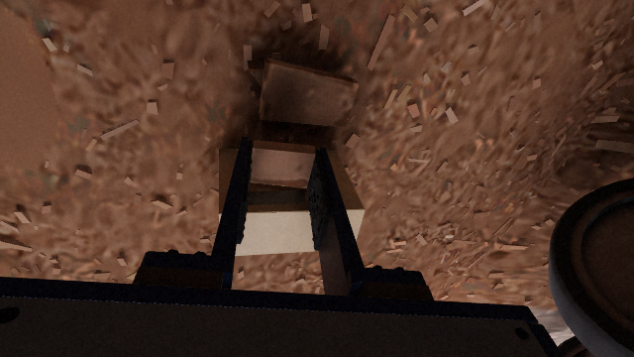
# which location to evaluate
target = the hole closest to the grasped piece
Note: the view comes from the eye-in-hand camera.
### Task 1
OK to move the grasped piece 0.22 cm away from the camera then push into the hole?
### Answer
Not yet. That move goes the wrong way. Swing the grasped piece's rear end 2 degrees away from the camera, pivoting on its leading end. Roll it 9 degrees counterclockwise, as seen from its rear end. Move the grasped piece 0.22 cm toward the camera. Then guide it straight in.

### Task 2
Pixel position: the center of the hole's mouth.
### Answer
(276, 197)

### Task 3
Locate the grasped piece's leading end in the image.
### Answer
(278, 182)

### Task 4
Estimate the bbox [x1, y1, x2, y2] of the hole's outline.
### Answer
[241, 190, 310, 205]

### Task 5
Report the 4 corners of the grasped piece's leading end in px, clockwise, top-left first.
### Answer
(249, 175), (306, 180), (307, 188), (247, 184)

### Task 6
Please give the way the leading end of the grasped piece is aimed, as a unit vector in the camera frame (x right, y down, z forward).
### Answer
[-0.15, 0.79, 0.60]

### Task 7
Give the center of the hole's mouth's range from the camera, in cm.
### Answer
20.8 cm

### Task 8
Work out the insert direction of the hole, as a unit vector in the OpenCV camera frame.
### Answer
[-0.15, 0.81, 0.57]

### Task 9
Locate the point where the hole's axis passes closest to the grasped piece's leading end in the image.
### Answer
(277, 184)

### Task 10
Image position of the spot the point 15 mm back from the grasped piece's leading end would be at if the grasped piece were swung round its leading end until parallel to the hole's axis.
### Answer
(280, 159)

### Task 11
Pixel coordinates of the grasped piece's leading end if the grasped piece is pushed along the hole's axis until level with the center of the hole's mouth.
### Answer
(276, 195)
